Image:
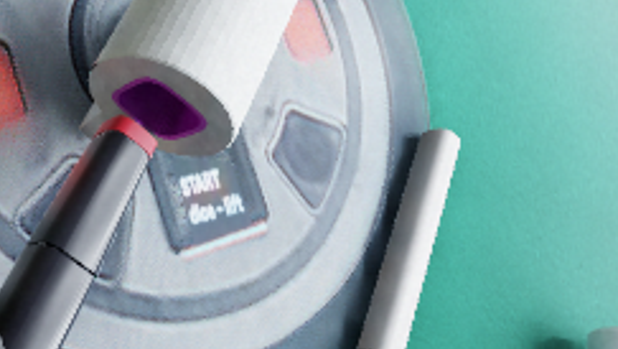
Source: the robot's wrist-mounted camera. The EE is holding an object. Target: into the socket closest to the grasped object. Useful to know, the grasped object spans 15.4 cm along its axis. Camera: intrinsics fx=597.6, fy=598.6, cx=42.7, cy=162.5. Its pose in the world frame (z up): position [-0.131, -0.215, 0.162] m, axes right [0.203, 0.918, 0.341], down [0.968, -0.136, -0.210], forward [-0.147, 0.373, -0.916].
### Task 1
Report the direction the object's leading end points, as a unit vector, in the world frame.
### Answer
[-0.72, 0.69, -0.04]

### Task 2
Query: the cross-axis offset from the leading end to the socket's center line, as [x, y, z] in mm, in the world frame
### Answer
[2.7, 2.9, -0.5]

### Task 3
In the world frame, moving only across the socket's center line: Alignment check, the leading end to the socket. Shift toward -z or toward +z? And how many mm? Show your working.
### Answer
Move to the right ≈ 3.6 mm, along [0.65, 0.70, 0.31]
Move further from the camera ≈ 1.7 mm, along [0.21, 0.23, -0.95]
z: 3.6 × 0.31 + 1.7 × -0.95 = -0.5 mm
=> -z, 0.5 mm
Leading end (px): (129, 132)
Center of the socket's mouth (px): (157, 110)
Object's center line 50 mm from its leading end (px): (30, 315)
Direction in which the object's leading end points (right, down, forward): [0.47, -0.79, 0.40]

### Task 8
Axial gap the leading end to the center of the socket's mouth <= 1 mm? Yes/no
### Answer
No
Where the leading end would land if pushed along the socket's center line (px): (146, 100)
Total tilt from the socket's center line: 2°
